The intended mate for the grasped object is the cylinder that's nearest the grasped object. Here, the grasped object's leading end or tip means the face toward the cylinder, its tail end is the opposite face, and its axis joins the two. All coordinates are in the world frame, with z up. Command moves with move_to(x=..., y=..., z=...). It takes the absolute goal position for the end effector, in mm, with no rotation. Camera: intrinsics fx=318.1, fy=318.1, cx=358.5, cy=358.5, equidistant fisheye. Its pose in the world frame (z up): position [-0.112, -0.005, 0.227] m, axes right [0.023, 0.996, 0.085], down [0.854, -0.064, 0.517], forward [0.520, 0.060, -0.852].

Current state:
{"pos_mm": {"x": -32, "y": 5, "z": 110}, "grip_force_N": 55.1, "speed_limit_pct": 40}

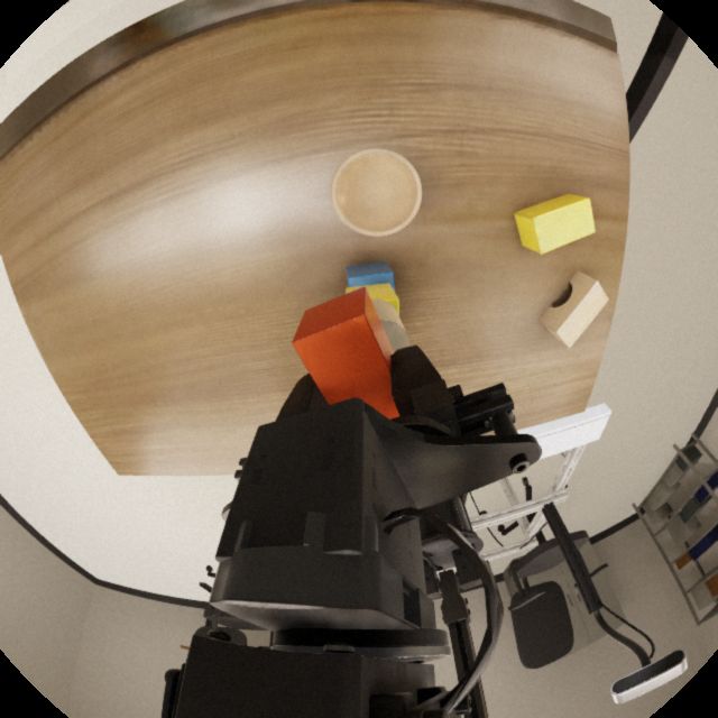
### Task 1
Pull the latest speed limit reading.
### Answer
40%

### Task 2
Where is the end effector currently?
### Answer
{"x": -32, "y": 5, "z": 110}
